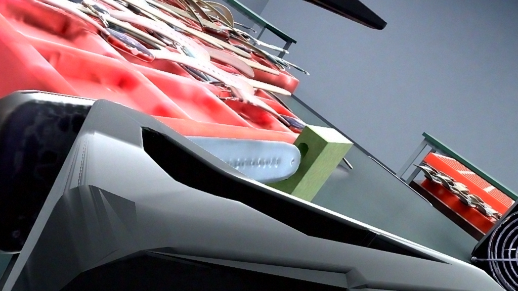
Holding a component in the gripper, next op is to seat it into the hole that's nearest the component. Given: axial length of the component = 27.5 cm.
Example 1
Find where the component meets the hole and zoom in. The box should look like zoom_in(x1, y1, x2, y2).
zoom_in(230, 90, 360, 220)
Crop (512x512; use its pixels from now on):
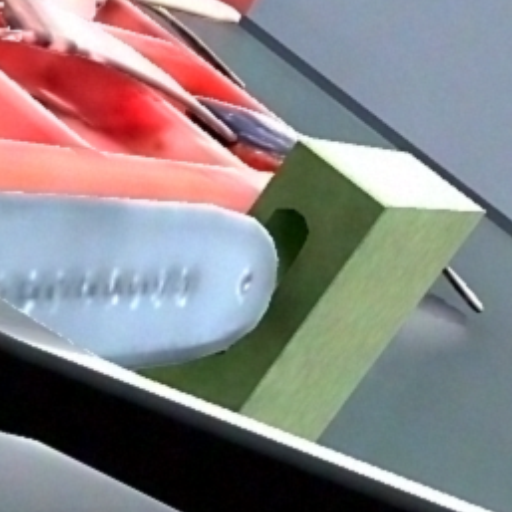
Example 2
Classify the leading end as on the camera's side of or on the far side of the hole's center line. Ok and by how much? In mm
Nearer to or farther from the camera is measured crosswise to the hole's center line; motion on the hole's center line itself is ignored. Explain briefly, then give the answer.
Leading end at (267, 282), hole at (251, 283)
Gap along the axis ≈ 2.2 mm
Pushed straight in, it lands at (273, 282)
Its miss has a component of 21.8 px towards the camera
Scale that way ≈ 6.56 px/mm
Offset = 21.8 / 6.56 = 3.3 mm
Answer: Camera's side, 3.3 mm
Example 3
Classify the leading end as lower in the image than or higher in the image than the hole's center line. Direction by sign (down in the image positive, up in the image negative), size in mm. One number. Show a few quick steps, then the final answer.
Leading end at (267, 282), hole at (251, 283)
Gap along the axis ≈ 2.2 mm
Pushed straight in, it lands at (273, 282)
Its miss has a component of 0.2 px up in the image
Scale that way ≈ 7.05 px/mm
Offset = 0.2 / 7.05 = 0.0 mm
Answer: 0.0
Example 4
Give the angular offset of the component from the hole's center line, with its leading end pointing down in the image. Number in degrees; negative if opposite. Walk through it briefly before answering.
Leading end at (267, 282)
50 mm back along its center line: (106, 286)
If it were straight, that would be at (104, 291)
The difference has a component of 5.0 px up in the image
At about 8.76 px/mm, that's 5.0 / 8.76 = 0.6 mm
Its rear end leans asin(0.6 / 50) = 1° that way, so its leading end points down in the image
Answer: 1
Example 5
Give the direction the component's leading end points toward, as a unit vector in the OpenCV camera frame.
[0.45, 0.02, 0.89]
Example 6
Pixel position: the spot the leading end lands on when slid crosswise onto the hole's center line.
(245, 283)
